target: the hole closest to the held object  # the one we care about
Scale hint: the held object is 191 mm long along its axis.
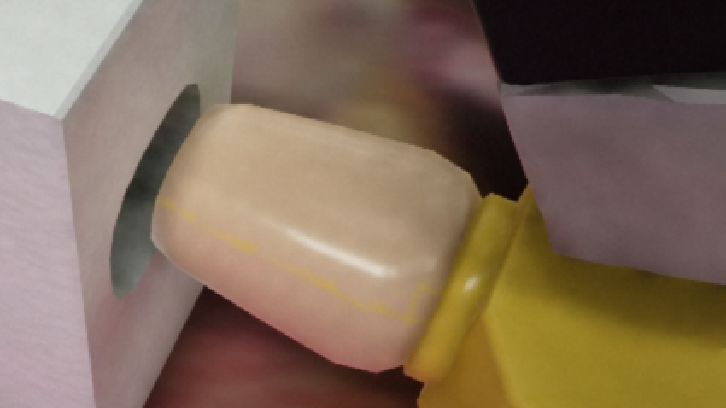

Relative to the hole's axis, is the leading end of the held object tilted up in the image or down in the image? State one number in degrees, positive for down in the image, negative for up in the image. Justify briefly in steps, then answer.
Leading end at (177, 172)
50 mm back along its center line: (566, 334)
If it were straight, that would be at (579, 306)
The difference has a component of 31.5 px down in the image
At about 8.72 px/mm, that's 31.5 / 8.72 = 3.6 mm
Its rear end leans asin(3.6 / 50) = 4° that way, so its leading end points up in the image
Answer: -4

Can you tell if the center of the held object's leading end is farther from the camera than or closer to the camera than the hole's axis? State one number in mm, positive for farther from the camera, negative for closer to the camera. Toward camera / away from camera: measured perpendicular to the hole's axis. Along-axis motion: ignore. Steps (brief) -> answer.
Leading end at (177, 172), hole at (157, 192)
Gap along the axis ≈ 0.8 mm
Pushed straight in, it lands at (171, 170)
Its miss has a component of 5.9 px farther from the camera
Scale that way ≈ 1.89 px/mm
Offset = 5.9 / 1.89 = 3.1 mm
Answer: 3.1

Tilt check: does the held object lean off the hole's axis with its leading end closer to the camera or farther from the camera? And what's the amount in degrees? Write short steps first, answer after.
If it were straight, the held object would be seen about 76° from end-on
It's seen about 77° from end-on
Its rear end leans 77 - 76 = 1° farther from the camera, so its leading end points closer to the camera
Answer: closer, 1°
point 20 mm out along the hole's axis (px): (307, 244)
